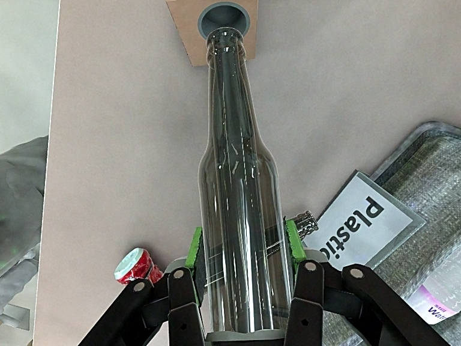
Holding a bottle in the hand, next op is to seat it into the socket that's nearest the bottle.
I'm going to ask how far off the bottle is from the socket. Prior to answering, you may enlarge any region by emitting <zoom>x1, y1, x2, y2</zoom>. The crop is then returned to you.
<zoom>120, 0, 320, 200</zoom>
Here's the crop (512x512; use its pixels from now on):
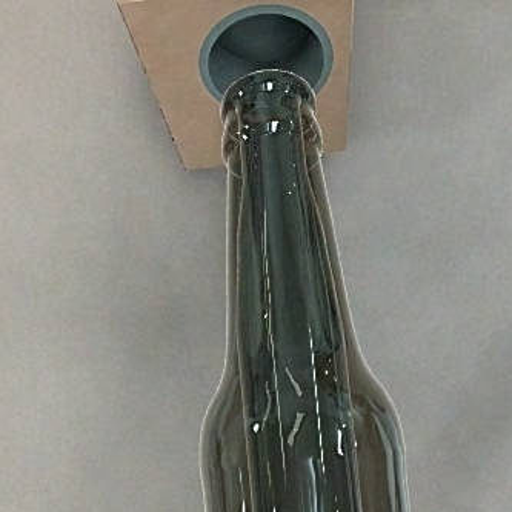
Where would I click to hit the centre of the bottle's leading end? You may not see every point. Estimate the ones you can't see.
[267, 101]
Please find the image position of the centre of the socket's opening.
[266, 66]
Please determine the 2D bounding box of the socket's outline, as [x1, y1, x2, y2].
[208, 13, 324, 109]
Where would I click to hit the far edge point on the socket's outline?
[269, 109]
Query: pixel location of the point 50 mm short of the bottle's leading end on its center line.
[285, 283]
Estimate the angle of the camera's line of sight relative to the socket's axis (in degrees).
47 degrees
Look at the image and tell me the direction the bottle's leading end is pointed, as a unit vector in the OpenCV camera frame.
[-0.09, -0.99, 0.06]
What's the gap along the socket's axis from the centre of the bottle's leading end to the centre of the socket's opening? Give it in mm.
4.4 mm
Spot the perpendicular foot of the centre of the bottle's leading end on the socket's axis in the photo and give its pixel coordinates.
[267, 81]
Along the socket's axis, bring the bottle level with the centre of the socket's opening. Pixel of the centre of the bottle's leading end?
[266, 86]
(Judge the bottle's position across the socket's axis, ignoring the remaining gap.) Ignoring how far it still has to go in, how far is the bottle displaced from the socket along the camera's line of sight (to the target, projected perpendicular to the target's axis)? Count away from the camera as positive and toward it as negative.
+6.6 mm
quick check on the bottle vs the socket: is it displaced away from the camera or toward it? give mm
away from the camera, 6.6 mm
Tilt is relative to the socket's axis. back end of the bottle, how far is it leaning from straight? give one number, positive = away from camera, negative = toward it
+5°
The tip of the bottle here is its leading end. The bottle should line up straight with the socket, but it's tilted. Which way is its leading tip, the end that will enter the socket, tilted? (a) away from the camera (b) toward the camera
b
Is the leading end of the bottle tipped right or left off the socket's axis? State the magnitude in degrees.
Left, 1 degree
